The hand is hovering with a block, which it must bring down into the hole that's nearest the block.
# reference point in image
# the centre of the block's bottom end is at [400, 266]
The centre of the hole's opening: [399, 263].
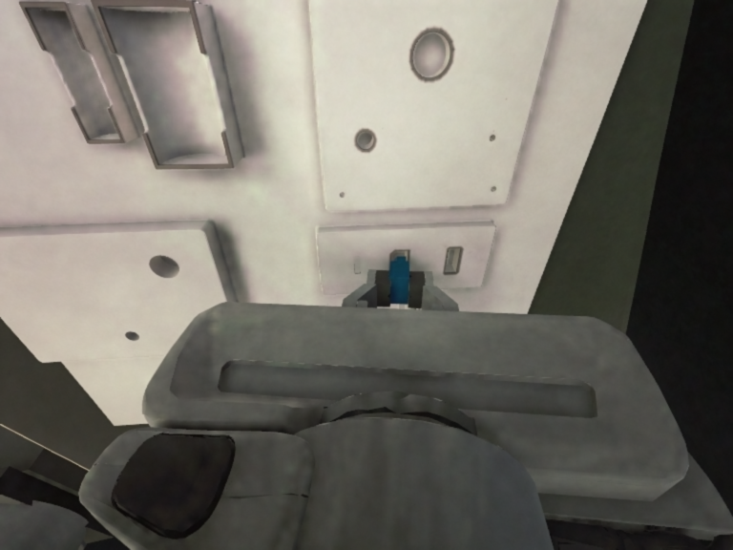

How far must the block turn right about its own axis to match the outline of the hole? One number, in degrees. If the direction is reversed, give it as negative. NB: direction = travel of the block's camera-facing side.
3

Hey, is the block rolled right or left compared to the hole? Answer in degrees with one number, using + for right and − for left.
-3

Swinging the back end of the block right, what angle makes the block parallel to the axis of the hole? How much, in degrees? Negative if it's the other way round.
10

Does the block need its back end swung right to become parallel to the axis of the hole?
yes

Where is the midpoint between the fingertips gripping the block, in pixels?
[399, 277]

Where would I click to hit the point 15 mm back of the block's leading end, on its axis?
[399, 280]

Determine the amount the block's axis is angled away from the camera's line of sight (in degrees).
35°

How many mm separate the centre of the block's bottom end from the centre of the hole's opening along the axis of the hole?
4 mm

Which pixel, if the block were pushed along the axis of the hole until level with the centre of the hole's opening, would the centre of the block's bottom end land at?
[399, 263]
